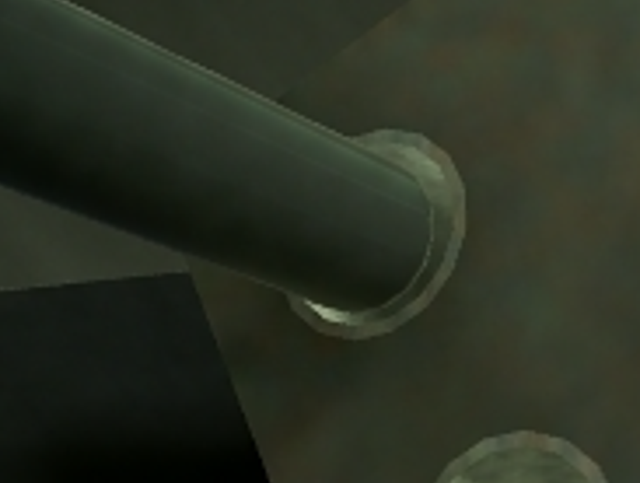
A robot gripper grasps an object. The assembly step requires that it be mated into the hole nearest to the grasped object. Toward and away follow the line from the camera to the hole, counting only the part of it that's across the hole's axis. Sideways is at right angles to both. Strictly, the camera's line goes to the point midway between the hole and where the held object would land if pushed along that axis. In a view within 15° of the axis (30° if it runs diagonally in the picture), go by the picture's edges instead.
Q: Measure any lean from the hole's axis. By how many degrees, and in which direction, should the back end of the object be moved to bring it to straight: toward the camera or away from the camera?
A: 3°, toward the camera
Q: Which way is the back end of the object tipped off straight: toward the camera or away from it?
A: The back end is tipped away from the camera.
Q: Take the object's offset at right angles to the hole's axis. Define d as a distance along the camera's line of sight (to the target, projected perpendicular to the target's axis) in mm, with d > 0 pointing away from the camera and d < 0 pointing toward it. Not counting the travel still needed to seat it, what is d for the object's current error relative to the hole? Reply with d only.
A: -6.5
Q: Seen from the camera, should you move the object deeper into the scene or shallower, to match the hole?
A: Deeper
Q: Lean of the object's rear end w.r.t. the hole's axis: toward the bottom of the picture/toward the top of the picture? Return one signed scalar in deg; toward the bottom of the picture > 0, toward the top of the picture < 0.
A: 5
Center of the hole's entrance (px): (370, 232)
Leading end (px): (382, 243)
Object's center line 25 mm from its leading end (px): (110, 126)
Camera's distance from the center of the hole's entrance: 15.0 cm
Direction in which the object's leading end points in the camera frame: [0.47, 0.27, 0.84]
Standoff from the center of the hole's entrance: 5.9 mm
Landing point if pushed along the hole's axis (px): (429, 270)
